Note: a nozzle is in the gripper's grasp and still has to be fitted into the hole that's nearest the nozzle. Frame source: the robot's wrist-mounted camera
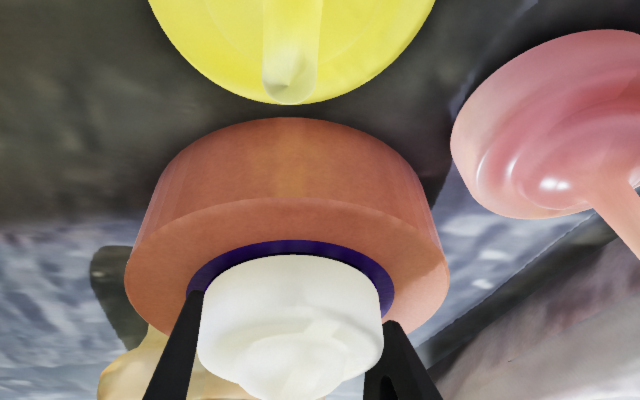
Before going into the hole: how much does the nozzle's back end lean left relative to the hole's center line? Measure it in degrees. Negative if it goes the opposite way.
0

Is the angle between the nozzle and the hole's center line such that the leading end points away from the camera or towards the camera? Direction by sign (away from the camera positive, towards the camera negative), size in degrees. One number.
0

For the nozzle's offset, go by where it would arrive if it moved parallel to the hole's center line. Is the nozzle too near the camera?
Yes

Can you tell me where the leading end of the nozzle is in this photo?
(291, 304)

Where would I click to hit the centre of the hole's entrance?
(291, 305)

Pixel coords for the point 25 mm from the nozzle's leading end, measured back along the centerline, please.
(290, 390)

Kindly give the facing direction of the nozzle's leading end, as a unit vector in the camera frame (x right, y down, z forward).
[-0.04, -0.73, 0.68]

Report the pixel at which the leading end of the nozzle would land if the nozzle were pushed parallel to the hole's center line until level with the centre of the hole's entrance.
(291, 301)
